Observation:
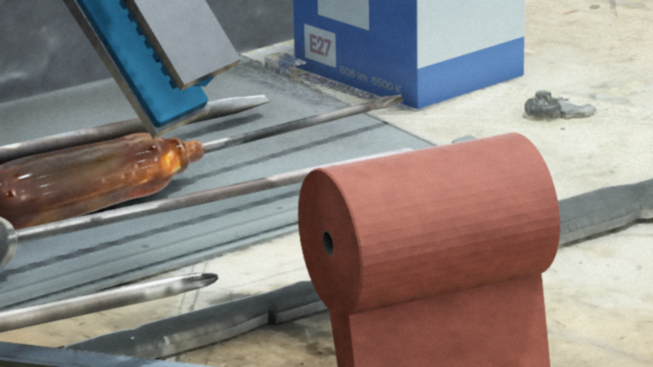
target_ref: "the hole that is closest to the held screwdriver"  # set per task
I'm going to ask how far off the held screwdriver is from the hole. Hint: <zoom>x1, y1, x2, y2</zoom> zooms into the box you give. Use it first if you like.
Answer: <zoom>50, 37, 380, 367</zoom>
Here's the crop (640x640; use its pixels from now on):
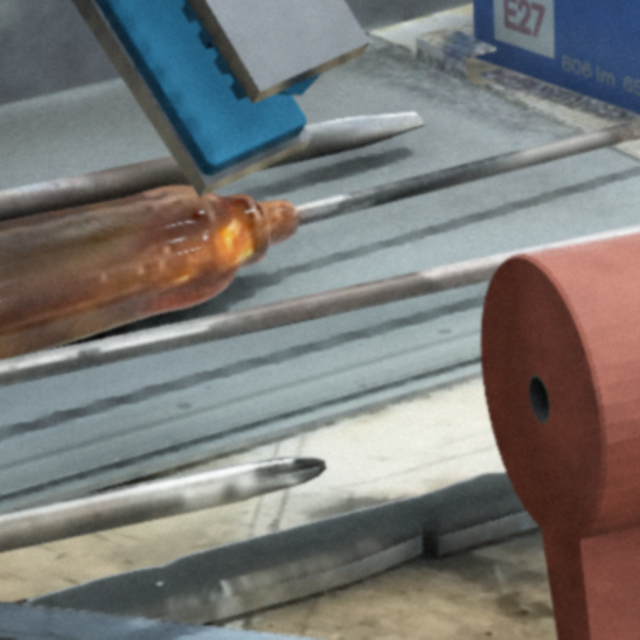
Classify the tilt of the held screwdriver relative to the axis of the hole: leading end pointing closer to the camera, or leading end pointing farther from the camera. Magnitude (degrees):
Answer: 3 deg farther
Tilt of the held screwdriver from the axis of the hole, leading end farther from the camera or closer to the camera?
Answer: Farther
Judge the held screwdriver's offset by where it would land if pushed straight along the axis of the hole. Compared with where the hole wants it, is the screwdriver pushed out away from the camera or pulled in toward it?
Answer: Pulled in
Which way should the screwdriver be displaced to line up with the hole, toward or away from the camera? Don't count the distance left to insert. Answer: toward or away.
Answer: away
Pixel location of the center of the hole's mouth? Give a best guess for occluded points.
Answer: (539, 399)
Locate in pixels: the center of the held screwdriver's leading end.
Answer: (325, 464)
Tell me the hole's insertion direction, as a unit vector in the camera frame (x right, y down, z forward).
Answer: [0.91, -0.17, 0.38]
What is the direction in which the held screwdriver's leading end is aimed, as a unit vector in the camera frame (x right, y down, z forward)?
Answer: [0.88, -0.17, 0.44]
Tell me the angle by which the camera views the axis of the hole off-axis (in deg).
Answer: 68
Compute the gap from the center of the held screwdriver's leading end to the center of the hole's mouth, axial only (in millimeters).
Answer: 33
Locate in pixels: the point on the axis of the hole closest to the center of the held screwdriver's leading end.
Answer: (318, 443)
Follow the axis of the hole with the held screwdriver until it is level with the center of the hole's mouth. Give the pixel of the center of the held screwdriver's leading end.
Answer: (547, 418)
